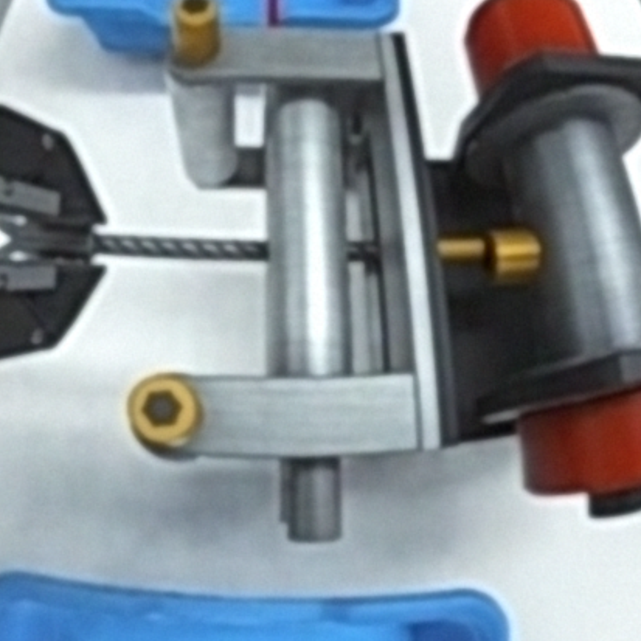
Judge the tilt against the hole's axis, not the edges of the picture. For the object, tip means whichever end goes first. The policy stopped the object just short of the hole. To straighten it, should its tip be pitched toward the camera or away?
Its tip should be pitched toward the camera.
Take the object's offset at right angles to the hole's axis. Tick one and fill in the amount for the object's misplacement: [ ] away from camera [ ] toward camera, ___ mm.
Away from camera, 4 mm
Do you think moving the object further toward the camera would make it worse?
No
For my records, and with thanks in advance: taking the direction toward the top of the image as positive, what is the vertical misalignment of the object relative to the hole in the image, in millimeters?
+4 mm
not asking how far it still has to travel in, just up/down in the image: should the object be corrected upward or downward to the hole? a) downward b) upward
a
